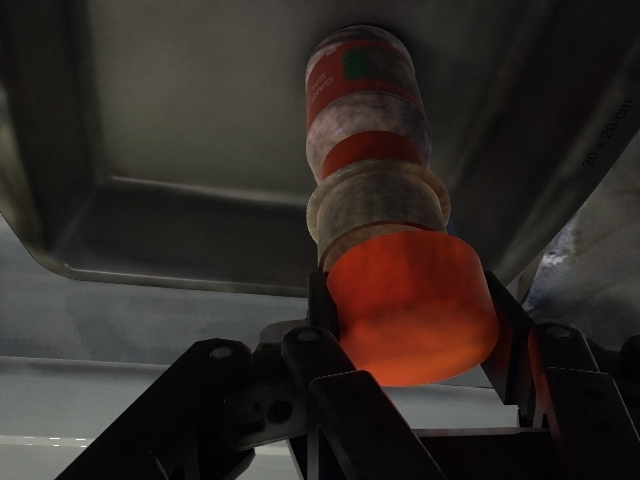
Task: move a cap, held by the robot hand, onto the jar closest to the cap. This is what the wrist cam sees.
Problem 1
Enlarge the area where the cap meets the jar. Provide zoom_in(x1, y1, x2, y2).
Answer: zoom_in(270, 110, 540, 380)
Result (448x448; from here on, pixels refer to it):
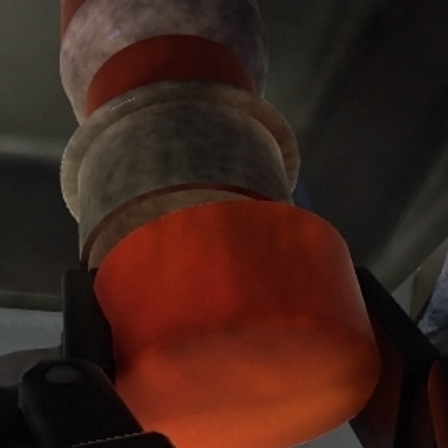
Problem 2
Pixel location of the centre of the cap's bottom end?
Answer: (220, 281)
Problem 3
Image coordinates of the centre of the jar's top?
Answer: (191, 264)
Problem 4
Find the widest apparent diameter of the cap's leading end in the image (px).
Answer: 259
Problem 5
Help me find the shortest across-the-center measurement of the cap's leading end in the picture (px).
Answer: 147
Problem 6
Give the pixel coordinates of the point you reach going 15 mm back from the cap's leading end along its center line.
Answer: (234, 357)
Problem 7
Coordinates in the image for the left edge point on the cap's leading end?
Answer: (95, 301)
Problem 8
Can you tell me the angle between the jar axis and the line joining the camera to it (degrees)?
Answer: 48
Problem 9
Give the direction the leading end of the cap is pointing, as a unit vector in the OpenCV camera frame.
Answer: [-0.06, -0.77, 0.64]
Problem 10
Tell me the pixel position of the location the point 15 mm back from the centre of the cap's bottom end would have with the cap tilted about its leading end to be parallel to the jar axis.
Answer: (232, 352)
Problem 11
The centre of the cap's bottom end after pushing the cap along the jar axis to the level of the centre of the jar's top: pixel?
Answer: (217, 266)
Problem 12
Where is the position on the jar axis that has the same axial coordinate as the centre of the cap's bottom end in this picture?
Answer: (193, 279)
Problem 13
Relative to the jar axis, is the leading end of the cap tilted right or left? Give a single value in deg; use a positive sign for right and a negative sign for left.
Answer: -1
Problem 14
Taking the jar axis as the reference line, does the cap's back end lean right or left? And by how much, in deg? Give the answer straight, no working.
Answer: 1 degree right
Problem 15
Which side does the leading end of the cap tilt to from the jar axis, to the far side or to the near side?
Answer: Near side
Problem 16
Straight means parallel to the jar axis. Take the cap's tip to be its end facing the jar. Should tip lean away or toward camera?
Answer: away
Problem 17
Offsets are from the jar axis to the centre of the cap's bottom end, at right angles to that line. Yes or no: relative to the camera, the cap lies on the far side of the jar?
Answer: Yes
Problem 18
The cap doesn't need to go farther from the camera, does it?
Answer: No, it doesn't.
